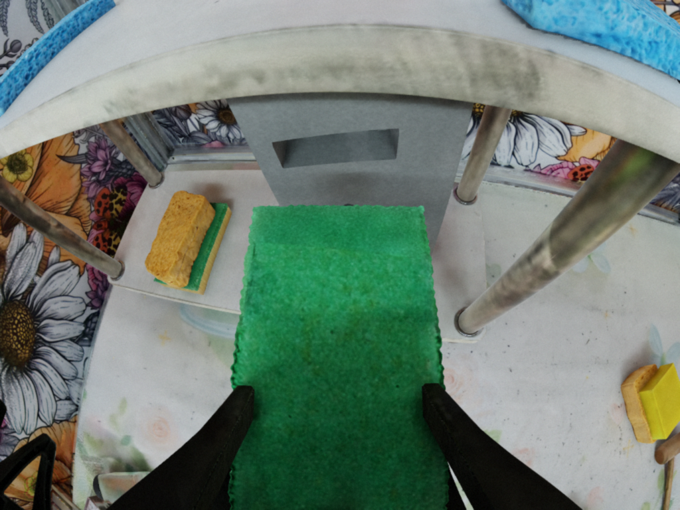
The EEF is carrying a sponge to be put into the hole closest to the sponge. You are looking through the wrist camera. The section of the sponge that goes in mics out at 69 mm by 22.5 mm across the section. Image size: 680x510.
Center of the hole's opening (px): (337, 149)
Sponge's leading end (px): (337, 218)
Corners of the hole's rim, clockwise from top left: (271, 142), (398, 128), (398, 159), (283, 170)
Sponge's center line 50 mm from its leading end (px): (337, 337)
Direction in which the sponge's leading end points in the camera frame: [0.00, -0.89, 0.46]

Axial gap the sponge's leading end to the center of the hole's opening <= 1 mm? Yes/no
No
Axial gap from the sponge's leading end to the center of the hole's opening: 59 mm
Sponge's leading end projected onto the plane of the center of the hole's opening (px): (336, 125)
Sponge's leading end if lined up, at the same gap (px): (338, 239)

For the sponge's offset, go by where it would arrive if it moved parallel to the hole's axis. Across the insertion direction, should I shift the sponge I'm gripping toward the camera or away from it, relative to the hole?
I should shift it away from the camera.

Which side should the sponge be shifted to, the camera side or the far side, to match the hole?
The far side, 18 mm.

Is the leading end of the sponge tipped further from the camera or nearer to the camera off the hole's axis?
Further

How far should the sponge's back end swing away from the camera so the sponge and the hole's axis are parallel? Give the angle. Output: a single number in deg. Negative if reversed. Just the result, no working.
+2

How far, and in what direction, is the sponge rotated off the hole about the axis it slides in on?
7 degrees clockwise

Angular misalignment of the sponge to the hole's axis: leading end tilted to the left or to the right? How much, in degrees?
Right, 1°
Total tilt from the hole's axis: 2°
